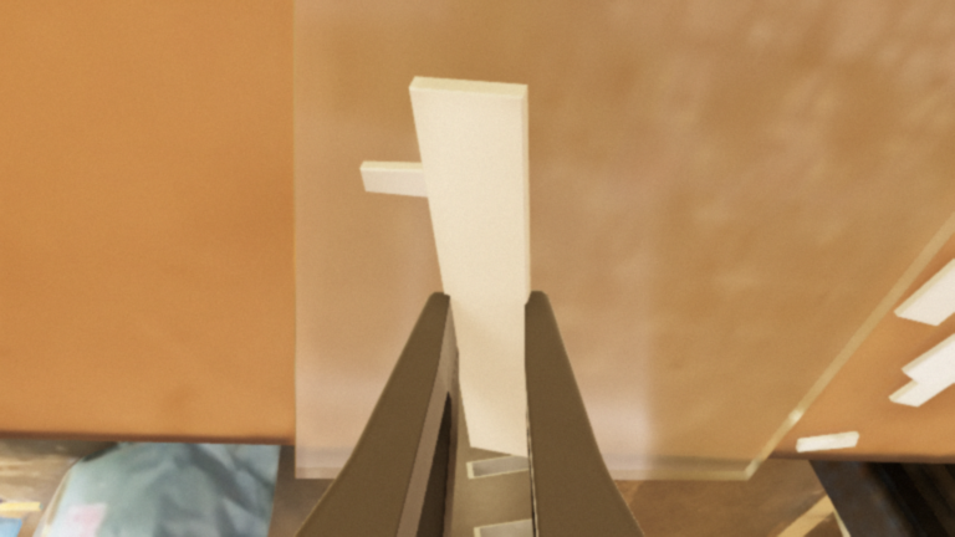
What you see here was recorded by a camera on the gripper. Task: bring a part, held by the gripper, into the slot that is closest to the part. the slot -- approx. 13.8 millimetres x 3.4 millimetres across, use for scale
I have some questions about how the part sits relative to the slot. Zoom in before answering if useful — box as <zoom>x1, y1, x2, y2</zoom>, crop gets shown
<zoom>360, 307, 590, 537</zoom>
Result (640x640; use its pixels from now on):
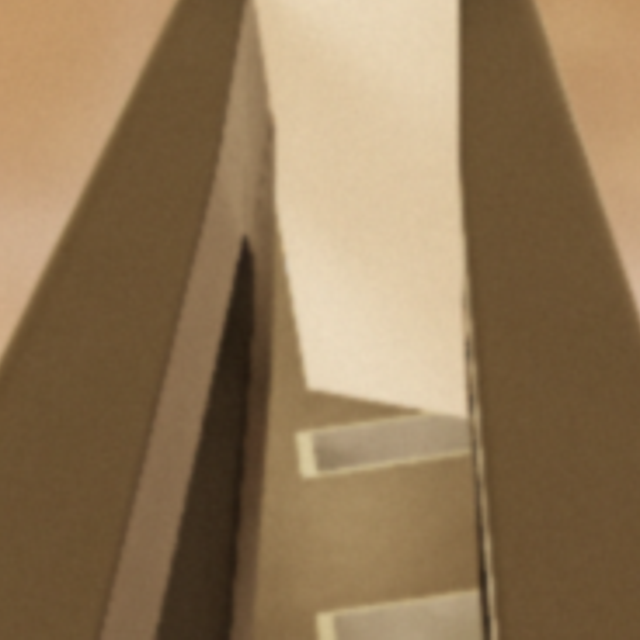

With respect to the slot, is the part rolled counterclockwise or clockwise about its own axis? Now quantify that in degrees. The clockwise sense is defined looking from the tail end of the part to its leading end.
clockwise, 21°

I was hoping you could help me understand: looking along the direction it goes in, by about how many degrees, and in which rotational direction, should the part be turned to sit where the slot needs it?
21° counterclockwise

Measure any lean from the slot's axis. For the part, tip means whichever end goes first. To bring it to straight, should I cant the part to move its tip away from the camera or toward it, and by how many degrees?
Tip toward the camera, 6°

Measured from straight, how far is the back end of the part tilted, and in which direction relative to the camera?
6°, toward the camera

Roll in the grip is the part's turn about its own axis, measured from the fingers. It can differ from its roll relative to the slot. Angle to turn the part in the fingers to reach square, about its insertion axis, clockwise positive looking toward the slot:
-11°

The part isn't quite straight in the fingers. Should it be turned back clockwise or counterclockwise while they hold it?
It should be turned back counterclockwise, 11 degrees.

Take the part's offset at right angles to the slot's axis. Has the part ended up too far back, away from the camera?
Yes

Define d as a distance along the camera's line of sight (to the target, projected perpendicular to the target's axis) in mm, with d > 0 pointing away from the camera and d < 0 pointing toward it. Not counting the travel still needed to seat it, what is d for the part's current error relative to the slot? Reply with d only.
2.8
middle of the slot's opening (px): [403, 439]
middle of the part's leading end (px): [393, 389]
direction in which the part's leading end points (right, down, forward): [0.08, 0.68, 0.73]
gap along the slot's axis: 2.5 mm
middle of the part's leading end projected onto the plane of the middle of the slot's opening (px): [395, 408]
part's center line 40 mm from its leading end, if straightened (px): [350, 21]
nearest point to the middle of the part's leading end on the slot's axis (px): [401, 421]
